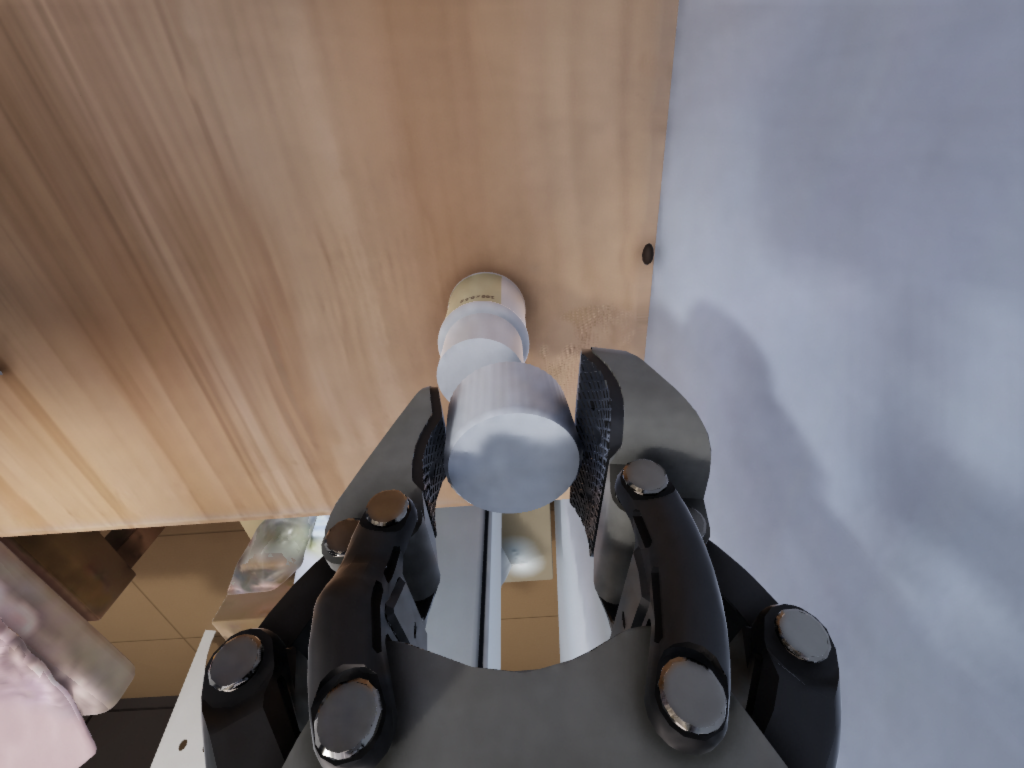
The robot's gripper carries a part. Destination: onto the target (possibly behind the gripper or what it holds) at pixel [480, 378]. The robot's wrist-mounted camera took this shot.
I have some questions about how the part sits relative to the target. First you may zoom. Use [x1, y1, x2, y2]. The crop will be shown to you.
[380, 280, 610, 510]
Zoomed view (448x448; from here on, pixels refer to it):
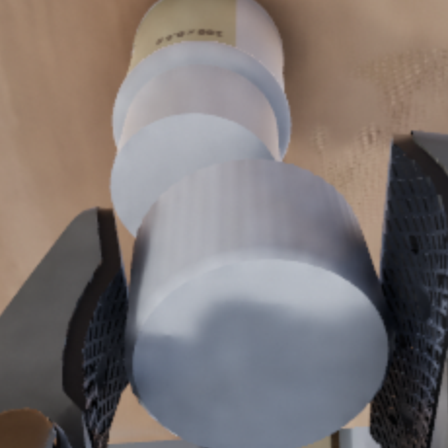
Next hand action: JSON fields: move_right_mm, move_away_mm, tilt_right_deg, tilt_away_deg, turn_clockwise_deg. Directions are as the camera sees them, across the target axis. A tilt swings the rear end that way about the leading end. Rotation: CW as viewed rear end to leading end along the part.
{"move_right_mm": -9.5, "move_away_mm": 3.6, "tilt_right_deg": -4, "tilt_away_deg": 1, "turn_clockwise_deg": 0}
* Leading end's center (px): [249, 261]
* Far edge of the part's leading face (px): [243, 350]
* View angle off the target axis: 31°
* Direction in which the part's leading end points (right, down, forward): [-0.08, -0.51, 0.85]
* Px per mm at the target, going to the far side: 4.6
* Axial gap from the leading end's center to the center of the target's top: 2.68 cm
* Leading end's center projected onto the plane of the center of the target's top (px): [248, 176]
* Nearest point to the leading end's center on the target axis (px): [188, 277]
